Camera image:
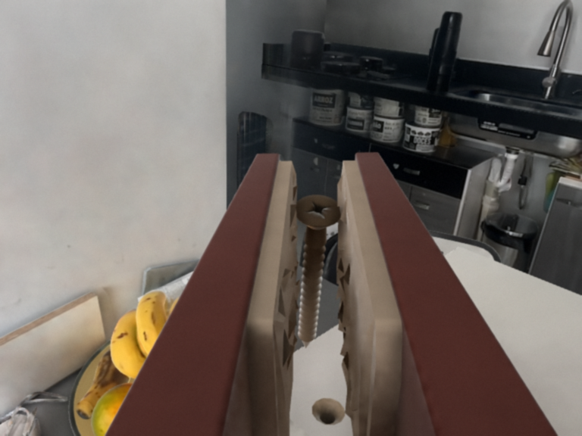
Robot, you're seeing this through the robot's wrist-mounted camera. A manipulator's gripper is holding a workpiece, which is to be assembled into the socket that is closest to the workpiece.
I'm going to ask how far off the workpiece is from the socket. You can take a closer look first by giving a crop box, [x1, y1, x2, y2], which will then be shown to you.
[110, 106, 440, 436]
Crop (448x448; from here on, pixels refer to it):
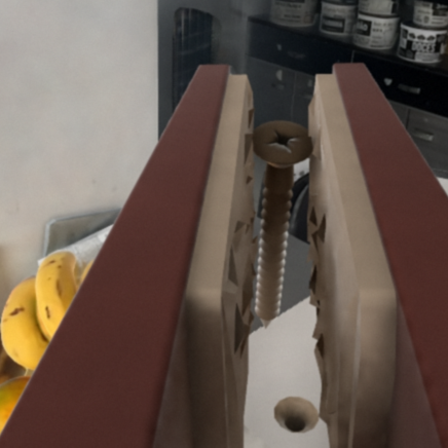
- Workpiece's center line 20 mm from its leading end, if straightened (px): (276, 213)
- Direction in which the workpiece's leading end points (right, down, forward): [-0.03, 0.76, 0.65]
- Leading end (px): (265, 329)
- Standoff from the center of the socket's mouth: 21.6 mm
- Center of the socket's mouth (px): (296, 414)
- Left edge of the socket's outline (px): (277, 411)
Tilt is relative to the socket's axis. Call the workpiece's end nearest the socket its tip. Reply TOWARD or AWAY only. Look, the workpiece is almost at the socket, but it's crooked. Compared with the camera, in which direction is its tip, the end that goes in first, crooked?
AWAY
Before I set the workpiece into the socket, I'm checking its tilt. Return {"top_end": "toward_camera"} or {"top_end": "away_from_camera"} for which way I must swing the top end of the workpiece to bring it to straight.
{"top_end": "away_from_camera"}
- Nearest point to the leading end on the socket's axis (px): (309, 313)
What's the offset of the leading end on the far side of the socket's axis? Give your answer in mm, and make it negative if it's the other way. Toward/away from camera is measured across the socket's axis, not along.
-4.9
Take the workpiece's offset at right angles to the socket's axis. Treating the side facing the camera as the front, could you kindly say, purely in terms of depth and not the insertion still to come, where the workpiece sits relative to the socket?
In front of it
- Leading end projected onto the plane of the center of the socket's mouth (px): (256, 431)
